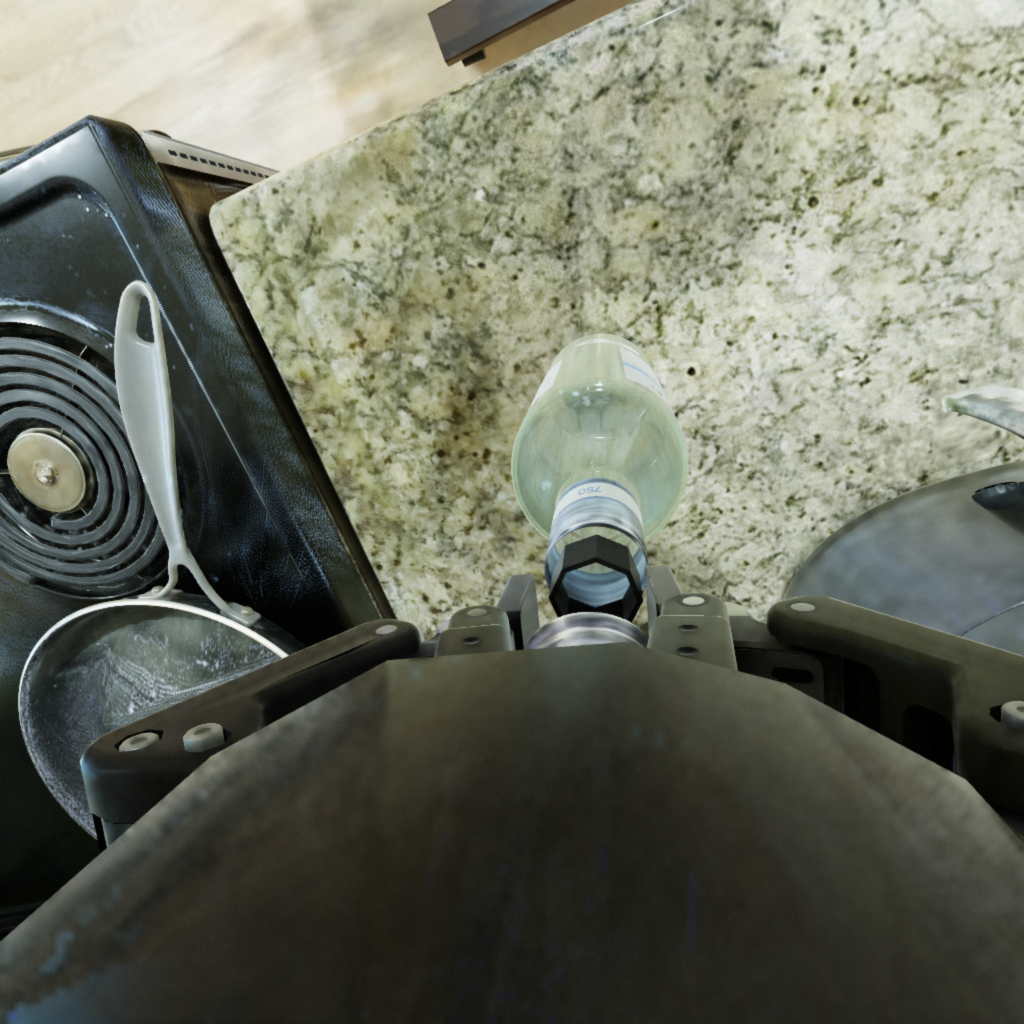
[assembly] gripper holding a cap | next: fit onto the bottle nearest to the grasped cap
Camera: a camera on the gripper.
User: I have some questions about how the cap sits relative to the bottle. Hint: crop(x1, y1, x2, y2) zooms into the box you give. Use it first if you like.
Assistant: crop(430, 450, 740, 760)
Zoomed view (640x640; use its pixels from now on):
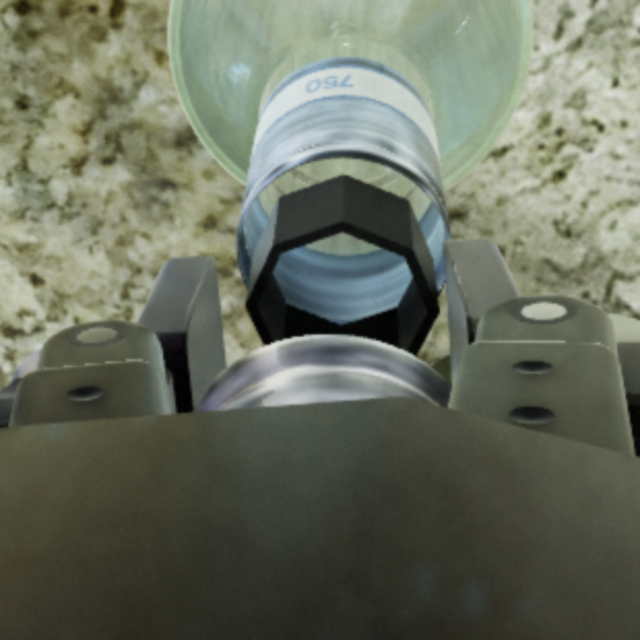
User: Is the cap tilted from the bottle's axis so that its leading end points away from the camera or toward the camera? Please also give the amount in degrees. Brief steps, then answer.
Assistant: Leading end at [330, 444]
10 mm back along its center line: [331, 515]
If it were straight, that would be at [328, 504]
The difference has a component of 11.8 px away from the camera
At about 8.57 px/mm, that's 11.8 / 8.57 = 1.4 mm
Its tail end leans asin(1.4 / 10) = 8° that way, so its leading end points toward the camera
=> Toward, 8°
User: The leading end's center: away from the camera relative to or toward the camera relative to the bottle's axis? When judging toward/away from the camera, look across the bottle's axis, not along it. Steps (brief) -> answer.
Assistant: Leading end at [330, 444], bottle at [341, 308]
Gap along the axis ≈ 32.1 mm
Pushed straight on, it lands at [334, 296]
Its miss has a component of 11.9 px toward the camera
Scale that way ≈ 7.02 px/mm
Offset = 11.9 / 7.02 = 1.7 mm
=> Toward
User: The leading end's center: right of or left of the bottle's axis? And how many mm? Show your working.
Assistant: Leading end at [330, 444], bottle at [341, 308]
Gap along the axis ≈ 32.1 mm
Pushed straight on, it lands at [334, 296]
Its miss has a component of 7.4 px left
Scale that way ≈ 8.0 px/mm
Offset = 7.4 / 8.0 = 0.9 mm
=> Left, 0.9 mm
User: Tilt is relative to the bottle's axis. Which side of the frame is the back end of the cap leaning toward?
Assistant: Right
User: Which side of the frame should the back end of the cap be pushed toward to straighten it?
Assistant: Left
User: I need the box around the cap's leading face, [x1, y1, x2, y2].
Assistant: [188, 329, 475, 547]
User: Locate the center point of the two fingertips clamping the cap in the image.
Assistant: [331, 318]
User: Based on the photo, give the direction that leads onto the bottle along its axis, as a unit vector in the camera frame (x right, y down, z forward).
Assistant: [0.13, -0.36, 0.92]
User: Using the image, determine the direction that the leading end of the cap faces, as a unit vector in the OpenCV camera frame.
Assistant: [0.09, -0.48, 0.87]
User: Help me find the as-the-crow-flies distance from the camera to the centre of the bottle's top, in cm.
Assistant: 17.0 cm
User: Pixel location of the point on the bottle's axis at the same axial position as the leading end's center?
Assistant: [338, 458]
